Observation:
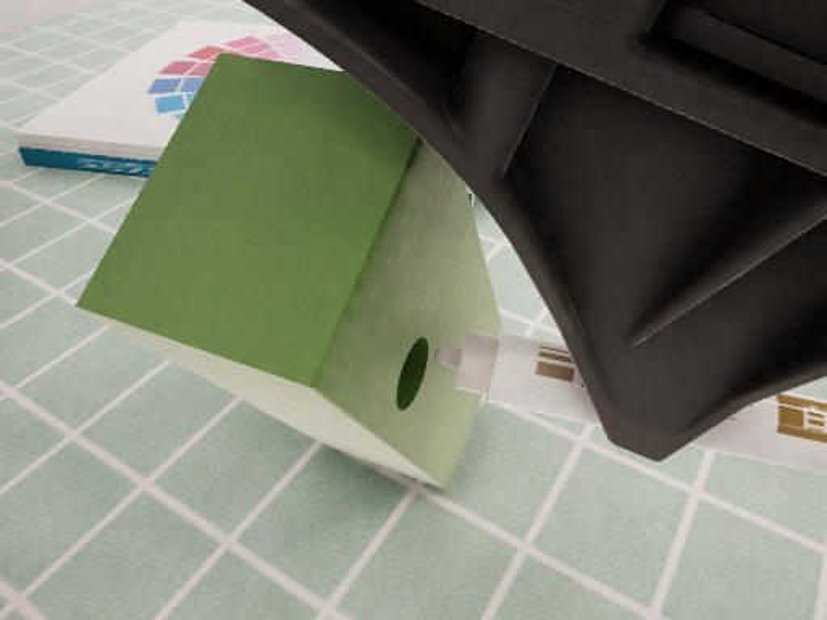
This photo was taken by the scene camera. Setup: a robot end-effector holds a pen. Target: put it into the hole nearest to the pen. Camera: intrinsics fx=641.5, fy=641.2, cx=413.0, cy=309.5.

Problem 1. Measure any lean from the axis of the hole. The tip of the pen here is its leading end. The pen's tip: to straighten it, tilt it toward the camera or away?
Away, by 12.6°.

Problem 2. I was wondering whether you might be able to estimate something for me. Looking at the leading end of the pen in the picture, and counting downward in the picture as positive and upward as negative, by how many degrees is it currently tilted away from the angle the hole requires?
+5.0°

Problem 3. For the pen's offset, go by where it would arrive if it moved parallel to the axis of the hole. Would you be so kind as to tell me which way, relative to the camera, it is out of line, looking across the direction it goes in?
Away from the camera

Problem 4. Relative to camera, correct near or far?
Near

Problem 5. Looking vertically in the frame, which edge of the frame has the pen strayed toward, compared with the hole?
The top edge

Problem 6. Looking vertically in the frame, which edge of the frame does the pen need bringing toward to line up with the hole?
The bottom edge
